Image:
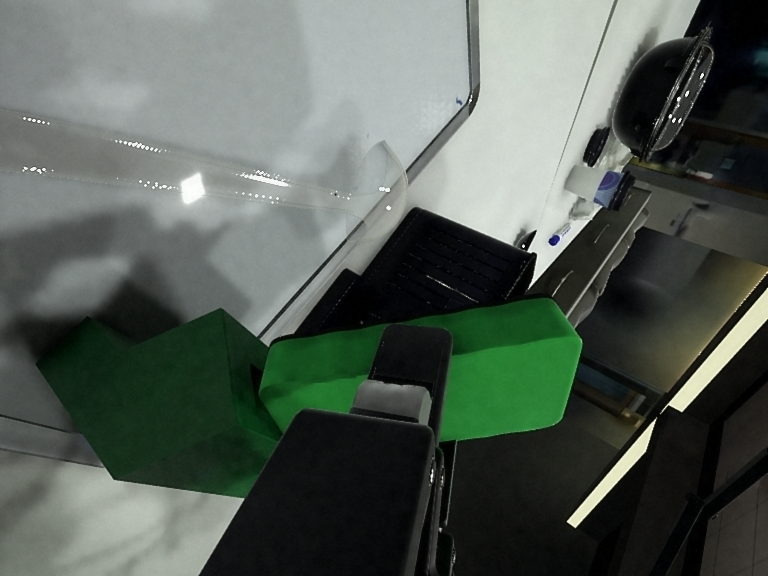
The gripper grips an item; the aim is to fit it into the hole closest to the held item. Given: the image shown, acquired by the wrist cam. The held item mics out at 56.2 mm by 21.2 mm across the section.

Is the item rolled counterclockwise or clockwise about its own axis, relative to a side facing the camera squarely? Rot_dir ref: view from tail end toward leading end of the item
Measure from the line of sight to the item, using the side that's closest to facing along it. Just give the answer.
clockwise
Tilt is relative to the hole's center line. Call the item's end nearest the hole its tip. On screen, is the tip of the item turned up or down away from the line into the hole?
up
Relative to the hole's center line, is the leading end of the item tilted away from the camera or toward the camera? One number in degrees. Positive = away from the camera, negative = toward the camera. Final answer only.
+0.3
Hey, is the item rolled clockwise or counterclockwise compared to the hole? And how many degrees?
clockwise, 14.6°
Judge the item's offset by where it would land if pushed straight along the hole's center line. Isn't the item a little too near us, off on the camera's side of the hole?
Yes
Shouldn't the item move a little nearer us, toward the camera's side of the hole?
No
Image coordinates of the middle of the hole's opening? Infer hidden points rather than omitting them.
(287, 409)
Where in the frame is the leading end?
(283, 406)
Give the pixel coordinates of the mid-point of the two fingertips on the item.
(426, 376)
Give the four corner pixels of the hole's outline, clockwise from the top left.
(248, 361), (307, 403), (318, 448), (257, 418)
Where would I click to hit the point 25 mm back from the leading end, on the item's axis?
(349, 396)
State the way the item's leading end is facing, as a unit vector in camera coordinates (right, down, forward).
[-0.98, 0.17, 0.04]
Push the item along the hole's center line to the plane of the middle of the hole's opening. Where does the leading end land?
(269, 413)
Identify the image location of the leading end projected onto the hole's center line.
(299, 403)
